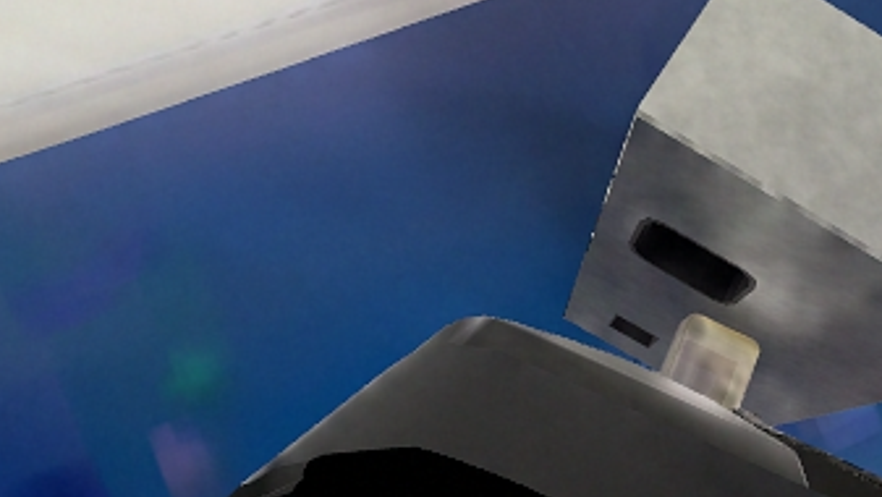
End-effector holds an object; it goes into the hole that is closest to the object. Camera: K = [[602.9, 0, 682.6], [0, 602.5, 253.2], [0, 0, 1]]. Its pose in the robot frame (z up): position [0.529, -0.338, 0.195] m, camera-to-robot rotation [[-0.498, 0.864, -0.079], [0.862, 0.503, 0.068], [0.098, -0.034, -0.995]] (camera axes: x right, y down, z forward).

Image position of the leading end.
x=721, y=329
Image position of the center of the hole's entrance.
x=689, y=264
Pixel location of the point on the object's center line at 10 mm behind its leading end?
x=701, y=381
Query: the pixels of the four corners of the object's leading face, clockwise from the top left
x=680, y=318, x=693, y=307, x=766, y=341, x=747, y=349
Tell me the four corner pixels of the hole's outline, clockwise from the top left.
x=648, y=216, x=757, y=279, x=725, y=305, x=630, y=250
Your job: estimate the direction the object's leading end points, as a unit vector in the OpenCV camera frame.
[0.37, -0.85, 0.38]
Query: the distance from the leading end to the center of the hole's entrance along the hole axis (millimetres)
3.1
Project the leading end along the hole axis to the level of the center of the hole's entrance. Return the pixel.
x=728, y=314
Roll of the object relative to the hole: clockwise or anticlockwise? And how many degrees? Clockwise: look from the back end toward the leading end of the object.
0°
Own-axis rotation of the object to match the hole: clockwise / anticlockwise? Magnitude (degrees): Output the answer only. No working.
0°
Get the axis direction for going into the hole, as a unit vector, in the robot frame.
[-0.93, 0.00, -0.36]
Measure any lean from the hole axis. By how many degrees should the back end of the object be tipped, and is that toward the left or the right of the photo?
4°, toward the left.
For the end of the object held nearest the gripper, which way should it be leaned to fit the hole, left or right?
left
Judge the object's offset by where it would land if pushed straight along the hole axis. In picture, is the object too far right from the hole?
Yes
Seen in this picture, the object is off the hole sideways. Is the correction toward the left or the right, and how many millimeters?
Toward the left, 9.9 mm
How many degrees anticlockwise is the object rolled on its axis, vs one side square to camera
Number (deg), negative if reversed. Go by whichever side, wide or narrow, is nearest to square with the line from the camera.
-13
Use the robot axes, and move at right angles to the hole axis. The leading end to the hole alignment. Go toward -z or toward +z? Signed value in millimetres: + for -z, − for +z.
-9.5
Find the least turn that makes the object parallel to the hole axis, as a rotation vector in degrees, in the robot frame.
[2, -3, -5]
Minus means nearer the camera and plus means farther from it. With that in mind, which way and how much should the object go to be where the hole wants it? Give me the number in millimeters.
-11.8 mm
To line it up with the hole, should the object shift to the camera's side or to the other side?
the camera's side
